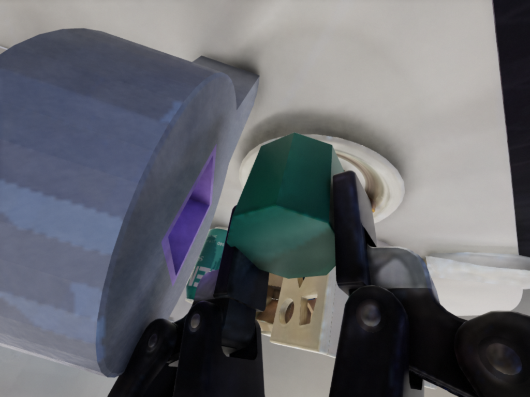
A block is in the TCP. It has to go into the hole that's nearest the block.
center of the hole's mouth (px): x=194, y=216
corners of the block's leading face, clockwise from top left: x=262, y=142, x=253, y=174, x=225, y=245, x=232, y=213
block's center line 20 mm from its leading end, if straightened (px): x=294, y=206
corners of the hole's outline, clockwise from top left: x=213, y=154, x=209, y=205, x=175, y=276, x=168, y=236
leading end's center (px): x=245, y=190
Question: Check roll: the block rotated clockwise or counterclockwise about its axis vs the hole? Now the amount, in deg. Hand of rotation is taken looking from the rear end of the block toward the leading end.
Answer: 6 deg clockwise
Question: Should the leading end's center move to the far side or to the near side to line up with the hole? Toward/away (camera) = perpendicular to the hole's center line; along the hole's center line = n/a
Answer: far side
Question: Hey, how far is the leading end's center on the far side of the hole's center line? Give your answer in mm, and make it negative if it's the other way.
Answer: -13.7
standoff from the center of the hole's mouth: 18.0 mm
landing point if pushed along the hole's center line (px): x=200, y=175
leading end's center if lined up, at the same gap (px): x=233, y=229
